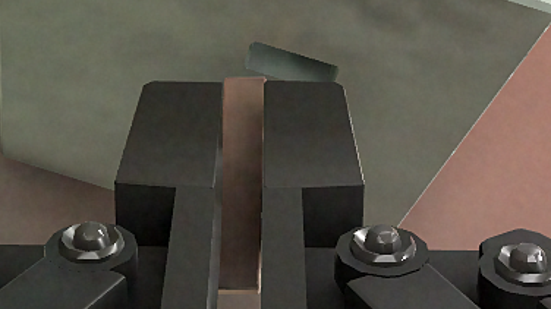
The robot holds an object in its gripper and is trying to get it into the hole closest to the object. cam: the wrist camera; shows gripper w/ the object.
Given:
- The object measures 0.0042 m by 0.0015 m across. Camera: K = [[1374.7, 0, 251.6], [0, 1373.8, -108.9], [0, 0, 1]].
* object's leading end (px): (245, 79)
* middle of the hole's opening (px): (290, 67)
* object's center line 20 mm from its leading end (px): (237, 275)
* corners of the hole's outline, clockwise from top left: (251, 40), (341, 67), (328, 93), (242, 67)
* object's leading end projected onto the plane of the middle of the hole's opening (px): (252, 57)
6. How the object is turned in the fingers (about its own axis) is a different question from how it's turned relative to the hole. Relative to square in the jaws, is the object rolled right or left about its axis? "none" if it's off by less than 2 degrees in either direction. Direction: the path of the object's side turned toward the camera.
left
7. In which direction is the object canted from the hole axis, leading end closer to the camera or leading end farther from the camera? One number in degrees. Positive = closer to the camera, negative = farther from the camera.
-3
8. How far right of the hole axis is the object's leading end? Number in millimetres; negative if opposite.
-4.0
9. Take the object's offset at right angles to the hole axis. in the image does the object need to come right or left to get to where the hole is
right
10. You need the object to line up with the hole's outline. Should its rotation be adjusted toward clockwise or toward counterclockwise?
It should be adjusted toward clockwise.
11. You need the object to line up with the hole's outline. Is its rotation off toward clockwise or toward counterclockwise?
It's off toward counterclockwise.
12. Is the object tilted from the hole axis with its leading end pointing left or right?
left
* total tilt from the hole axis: 13 degrees
